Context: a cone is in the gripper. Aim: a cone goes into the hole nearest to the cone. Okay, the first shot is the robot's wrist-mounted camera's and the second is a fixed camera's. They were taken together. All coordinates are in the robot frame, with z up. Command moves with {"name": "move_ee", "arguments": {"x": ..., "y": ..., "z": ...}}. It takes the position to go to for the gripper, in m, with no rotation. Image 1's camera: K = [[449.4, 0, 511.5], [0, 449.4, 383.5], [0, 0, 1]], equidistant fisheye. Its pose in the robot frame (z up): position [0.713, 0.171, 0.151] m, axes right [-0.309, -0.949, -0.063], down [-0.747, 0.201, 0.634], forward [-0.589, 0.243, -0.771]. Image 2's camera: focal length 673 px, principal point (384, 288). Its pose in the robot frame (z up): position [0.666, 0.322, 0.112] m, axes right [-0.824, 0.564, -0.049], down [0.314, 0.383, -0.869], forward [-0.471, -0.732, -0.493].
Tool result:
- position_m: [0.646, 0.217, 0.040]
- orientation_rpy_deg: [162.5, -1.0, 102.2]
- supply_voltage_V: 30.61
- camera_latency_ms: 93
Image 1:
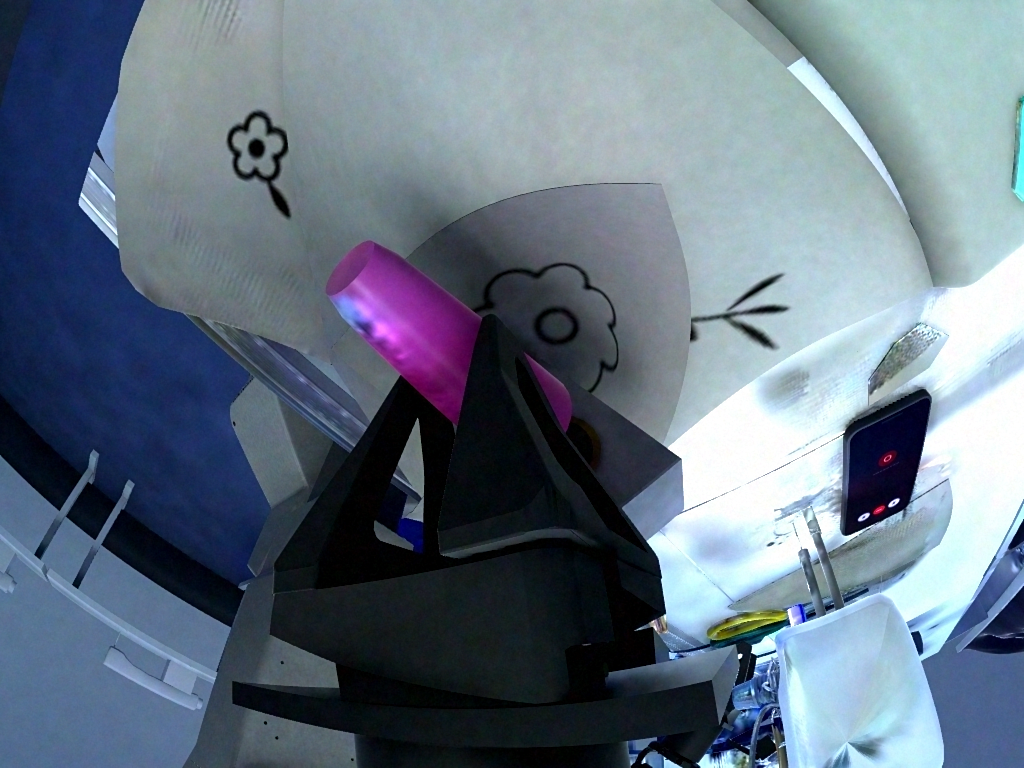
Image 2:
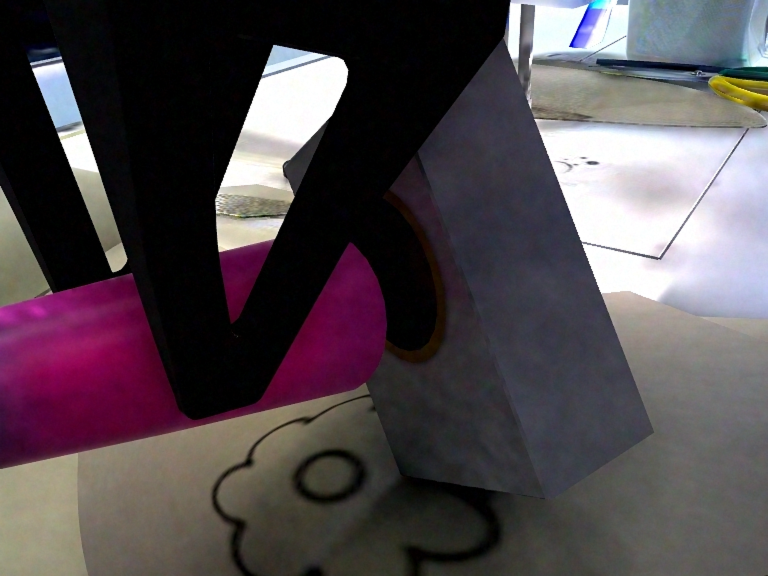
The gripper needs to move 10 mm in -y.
{"name": "move_ee", "arguments": {"x": 0.646, "y": 0.207, "z": 0.040}}

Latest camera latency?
93 ms
